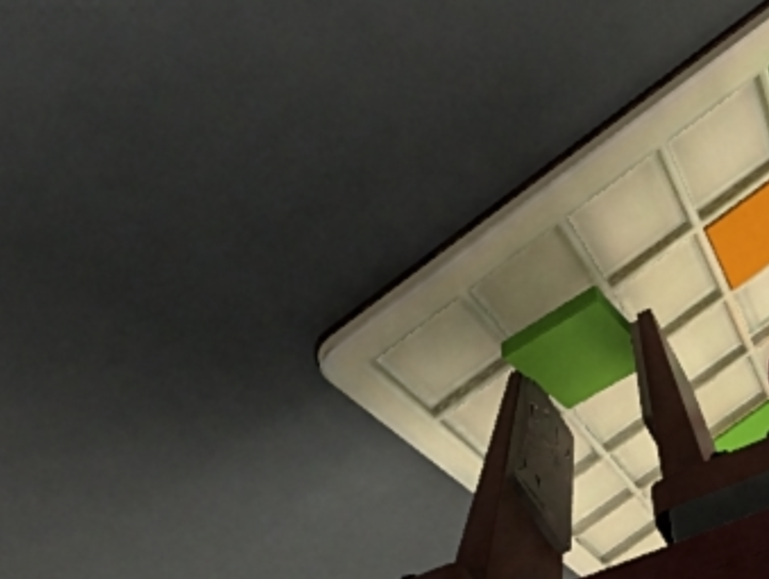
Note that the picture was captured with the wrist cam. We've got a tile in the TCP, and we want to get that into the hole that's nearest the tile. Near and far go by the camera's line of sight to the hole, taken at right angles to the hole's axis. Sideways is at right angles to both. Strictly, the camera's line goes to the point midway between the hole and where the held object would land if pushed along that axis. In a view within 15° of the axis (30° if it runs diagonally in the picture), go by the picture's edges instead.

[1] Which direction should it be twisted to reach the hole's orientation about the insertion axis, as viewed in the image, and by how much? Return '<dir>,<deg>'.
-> clockwise,9
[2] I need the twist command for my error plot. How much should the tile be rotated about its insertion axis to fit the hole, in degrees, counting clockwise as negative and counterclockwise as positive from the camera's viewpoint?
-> -9°
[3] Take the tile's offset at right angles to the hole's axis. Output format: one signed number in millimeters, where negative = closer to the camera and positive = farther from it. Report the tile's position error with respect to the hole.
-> 4.3
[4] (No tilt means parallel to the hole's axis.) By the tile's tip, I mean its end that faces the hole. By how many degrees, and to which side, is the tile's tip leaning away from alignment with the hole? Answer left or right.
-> 16 degrees, right
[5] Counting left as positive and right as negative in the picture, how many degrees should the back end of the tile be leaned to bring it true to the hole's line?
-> -16°
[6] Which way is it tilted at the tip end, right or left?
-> right
